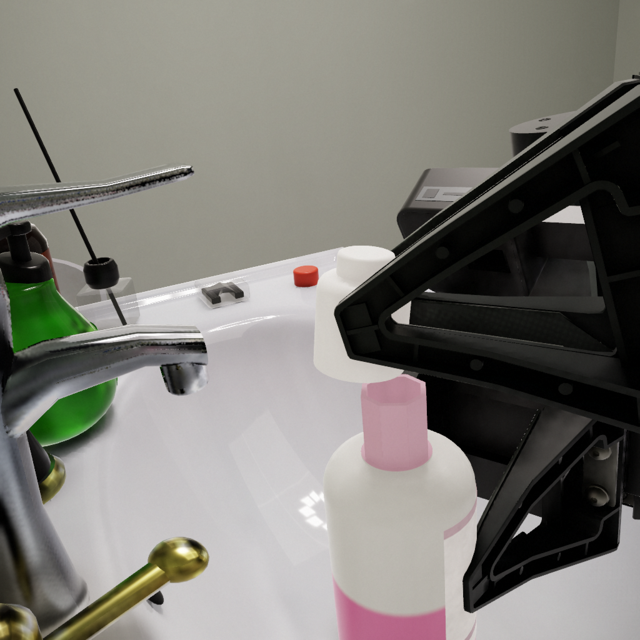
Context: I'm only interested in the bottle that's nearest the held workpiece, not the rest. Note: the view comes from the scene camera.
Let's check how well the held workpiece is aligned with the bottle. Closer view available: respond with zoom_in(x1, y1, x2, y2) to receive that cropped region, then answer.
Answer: zoom_in(220, 210, 470, 460)
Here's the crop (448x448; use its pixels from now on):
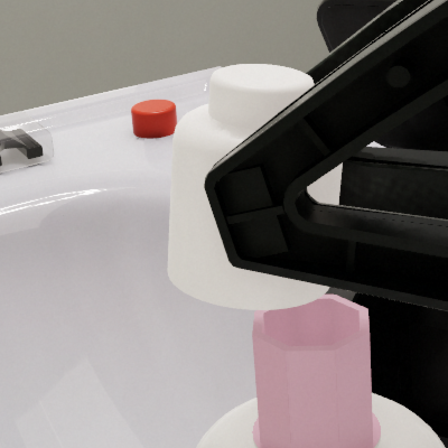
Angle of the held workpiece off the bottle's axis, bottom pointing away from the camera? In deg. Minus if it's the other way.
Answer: -3
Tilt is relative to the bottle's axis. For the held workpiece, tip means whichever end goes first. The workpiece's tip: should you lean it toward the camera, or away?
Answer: away
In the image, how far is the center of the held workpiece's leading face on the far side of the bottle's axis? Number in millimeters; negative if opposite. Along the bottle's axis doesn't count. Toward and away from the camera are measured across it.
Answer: -4.2
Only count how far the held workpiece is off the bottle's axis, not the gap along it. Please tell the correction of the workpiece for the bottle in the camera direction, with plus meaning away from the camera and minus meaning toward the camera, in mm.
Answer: +4.2 mm
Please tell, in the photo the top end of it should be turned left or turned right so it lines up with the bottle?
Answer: left
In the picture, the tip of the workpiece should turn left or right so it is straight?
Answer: right
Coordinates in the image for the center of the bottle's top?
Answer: (311, 321)
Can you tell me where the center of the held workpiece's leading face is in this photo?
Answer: (249, 273)
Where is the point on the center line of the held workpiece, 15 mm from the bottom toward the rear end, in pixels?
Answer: (255, 175)
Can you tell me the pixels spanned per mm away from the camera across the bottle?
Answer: 3.3
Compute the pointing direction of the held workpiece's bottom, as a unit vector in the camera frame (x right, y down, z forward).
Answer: [-0.04, 0.93, 0.35]
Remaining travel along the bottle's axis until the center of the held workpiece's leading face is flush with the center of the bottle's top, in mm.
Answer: 10.7 mm
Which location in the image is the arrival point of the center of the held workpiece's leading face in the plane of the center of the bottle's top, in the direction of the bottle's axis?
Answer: (253, 338)
